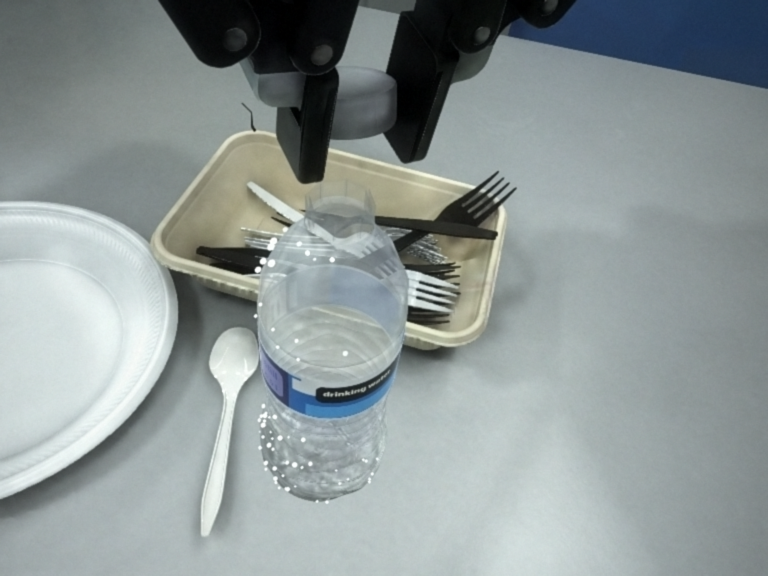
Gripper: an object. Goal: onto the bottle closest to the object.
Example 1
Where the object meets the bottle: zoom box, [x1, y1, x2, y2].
[230, 30, 470, 270]
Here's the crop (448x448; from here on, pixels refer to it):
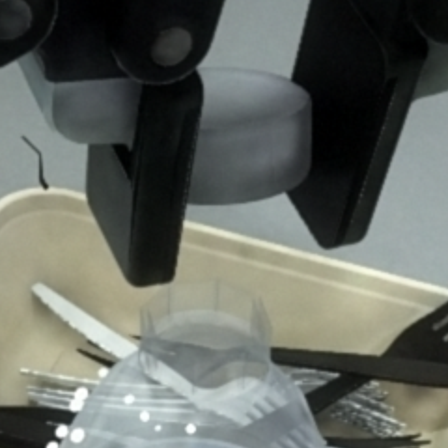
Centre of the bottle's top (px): (208, 318)
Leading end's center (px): (216, 170)
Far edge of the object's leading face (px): (221, 137)
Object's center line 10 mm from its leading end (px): (214, 107)
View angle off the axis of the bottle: 49 degrees
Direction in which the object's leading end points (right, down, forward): [0.00, 0.80, 0.60]
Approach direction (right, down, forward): [-0.11, 0.65, 0.76]
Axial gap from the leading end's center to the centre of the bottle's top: 33 mm
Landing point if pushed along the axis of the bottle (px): (205, 327)

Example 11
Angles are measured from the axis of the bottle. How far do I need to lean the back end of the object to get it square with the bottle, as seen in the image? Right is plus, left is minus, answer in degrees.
6°

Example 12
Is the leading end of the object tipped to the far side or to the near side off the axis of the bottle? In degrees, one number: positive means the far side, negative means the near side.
-12

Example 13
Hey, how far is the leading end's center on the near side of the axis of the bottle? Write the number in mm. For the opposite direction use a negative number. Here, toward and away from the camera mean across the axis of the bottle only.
3

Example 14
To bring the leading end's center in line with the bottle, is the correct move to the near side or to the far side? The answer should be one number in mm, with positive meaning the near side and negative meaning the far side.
-3
